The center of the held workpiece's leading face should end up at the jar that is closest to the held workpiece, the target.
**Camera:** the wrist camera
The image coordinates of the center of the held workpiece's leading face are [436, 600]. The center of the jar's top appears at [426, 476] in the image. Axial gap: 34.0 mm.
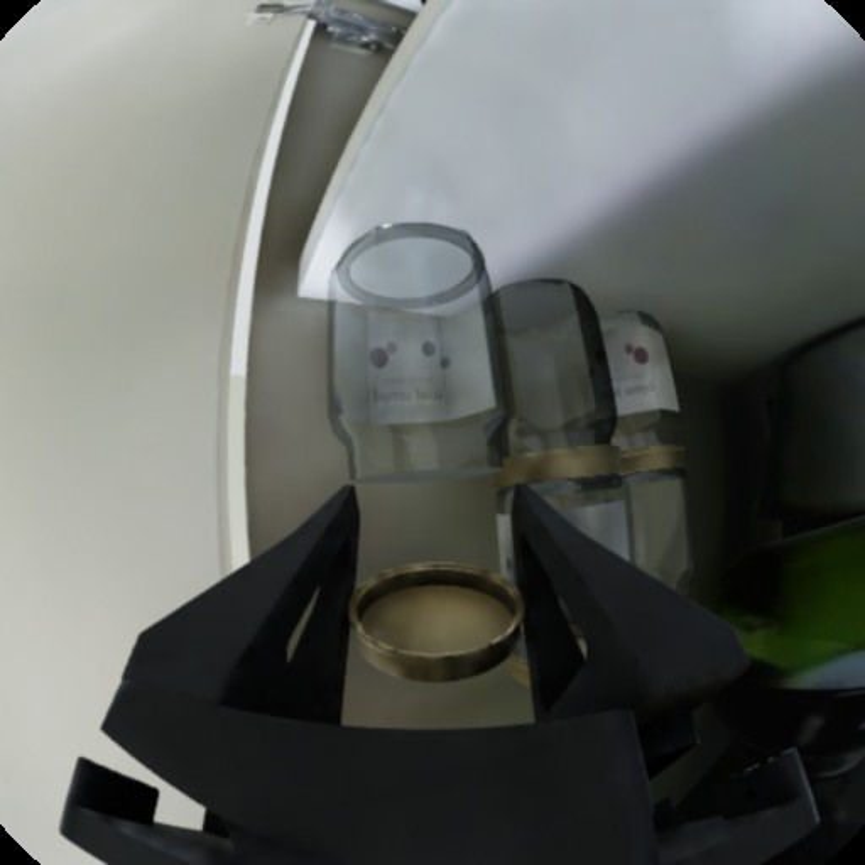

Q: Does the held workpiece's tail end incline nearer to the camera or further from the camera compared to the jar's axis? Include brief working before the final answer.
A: If it were straight, the held workpiece would be seen about 104° from end-on
It's seen about 122° from end-on
Its tail end leans 122 - 104 = 18° further from the camera, so its leading end points nearer to the camera
Answer: Further

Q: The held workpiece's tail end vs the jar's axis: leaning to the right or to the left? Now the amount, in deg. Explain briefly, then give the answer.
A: Leading end at [436, 600]
10 mm back along its center line: [436, 629]
If it were straight, that would be at [439, 634]
The difference has a component of 2.1 px to the left
At about 3.61 px/mm, that's 2.1 / 3.61 = 0.6 mm
Its tail end leans asin(0.6 / 10) = 3° that way, so its leading end points to the right
Answer: Left, 3 deg

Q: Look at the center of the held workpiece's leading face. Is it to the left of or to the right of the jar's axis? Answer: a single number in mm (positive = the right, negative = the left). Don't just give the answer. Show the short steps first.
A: Leading end at [436, 600], jar at [426, 476]
Gap along the axis ≈ 34.0 mm
Pushed straight on, it lands at [426, 477]
Its miss has a component of 0.4 px to the left
Scale that way ≈ 3.71 px/mm
Offset = 0.4 / 3.71 = 0.1 mm
Answer: -0.1

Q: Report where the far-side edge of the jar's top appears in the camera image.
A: [427, 481]

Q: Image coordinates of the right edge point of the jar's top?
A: [502, 470]

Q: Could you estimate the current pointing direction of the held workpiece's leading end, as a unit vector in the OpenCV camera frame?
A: [-0.01, -0.99, -0.14]

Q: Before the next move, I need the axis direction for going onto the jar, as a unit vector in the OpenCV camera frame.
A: [-0.08, -0.98, 0.18]
